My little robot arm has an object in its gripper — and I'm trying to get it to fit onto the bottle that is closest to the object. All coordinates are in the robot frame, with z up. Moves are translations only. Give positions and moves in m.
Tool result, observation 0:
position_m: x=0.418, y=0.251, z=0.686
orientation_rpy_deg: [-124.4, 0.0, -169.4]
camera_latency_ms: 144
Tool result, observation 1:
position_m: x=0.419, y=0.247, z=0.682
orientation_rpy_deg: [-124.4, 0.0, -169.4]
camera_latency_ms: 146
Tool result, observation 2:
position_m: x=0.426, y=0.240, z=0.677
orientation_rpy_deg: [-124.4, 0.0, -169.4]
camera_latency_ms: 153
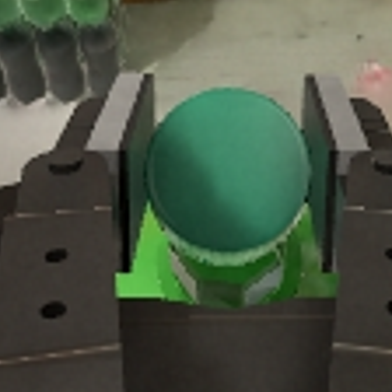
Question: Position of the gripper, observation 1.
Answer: x=0.419, y=0.247, z=0.682
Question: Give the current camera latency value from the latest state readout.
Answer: 153 ms
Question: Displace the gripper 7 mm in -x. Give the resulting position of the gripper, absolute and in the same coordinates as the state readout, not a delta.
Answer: x=0.419, y=0.240, z=0.677
